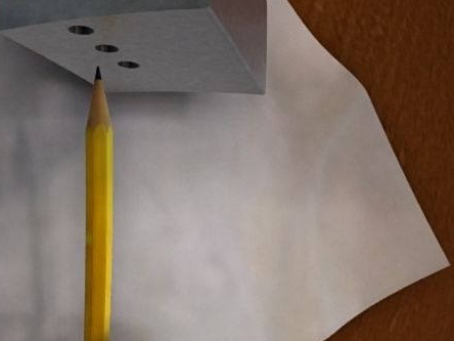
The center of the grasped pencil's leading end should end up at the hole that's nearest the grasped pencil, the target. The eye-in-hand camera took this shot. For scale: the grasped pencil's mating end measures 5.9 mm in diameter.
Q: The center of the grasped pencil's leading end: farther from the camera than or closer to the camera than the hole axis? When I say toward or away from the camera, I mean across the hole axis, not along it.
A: farther
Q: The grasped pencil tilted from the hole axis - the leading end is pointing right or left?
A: left
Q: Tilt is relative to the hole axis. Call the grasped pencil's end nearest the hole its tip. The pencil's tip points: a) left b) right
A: a
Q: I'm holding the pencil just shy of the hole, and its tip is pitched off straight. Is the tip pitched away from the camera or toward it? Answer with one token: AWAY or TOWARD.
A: TOWARD
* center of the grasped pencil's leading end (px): (97, 65)
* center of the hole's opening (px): (106, 48)
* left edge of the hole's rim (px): (94, 47)
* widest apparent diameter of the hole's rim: 24 px
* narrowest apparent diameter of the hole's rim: 8 px
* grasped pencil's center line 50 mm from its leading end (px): (98, 235)
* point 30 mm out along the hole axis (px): (98, 149)
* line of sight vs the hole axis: 70 degrees
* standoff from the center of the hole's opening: 4.6 mm
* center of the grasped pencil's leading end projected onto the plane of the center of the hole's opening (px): (99, 51)
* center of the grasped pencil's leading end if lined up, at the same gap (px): (105, 63)
